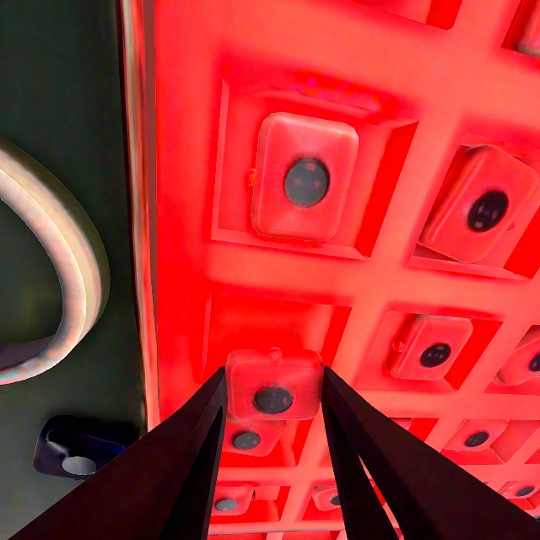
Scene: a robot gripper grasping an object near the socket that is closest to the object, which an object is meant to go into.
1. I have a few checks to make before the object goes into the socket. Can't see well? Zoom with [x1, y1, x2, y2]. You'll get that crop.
[90, 220, 370, 500]
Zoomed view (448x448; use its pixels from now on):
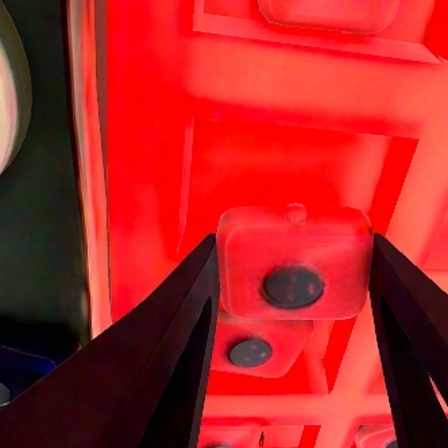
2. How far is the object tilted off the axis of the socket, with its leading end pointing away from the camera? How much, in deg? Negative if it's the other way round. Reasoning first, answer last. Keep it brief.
If it were straight, the object would be seen about 49° from end-on
It's seen about 46° from end-on
Its back end leans 49 - 46 = 3° nearer to the camera, so its leading end points further from the camera
=> 3
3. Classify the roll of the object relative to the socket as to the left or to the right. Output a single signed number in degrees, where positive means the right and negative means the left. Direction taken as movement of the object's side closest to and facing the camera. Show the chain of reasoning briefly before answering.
Across its leading end, its midline runs from [221, 251] to [366, 252]
Matched to the socket, that would run from [221, 243] to [364, 261]
So it's rolled about 9° to the left
=> -9
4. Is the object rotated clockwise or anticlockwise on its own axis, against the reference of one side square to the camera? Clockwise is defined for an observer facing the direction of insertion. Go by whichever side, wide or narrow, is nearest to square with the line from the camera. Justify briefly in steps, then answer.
Across its leading end, its midline runs from [221, 251] to [366, 252]
Square to the camera, that would run from [221, 253] to [366, 251]
So it's rolled about 2° clockwise
=> Clockwise
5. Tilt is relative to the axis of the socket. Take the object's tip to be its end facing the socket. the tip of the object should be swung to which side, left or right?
left
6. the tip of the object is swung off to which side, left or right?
right
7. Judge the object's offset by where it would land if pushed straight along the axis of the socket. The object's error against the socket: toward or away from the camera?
Away
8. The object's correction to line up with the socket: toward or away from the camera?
Toward
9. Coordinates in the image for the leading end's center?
[294, 252]
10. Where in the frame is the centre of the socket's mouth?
[292, 200]
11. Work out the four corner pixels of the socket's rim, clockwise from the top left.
[185, 115], [420, 138], [374, 266], [175, 258]
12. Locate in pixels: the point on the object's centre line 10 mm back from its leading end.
[294, 283]
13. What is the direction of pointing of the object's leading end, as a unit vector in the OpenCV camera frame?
[0.00, -0.37, 0.93]
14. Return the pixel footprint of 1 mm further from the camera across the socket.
2.8
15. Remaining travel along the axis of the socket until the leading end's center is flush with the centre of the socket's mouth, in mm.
5.0 mm
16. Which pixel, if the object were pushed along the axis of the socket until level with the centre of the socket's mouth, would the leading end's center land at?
[292, 238]
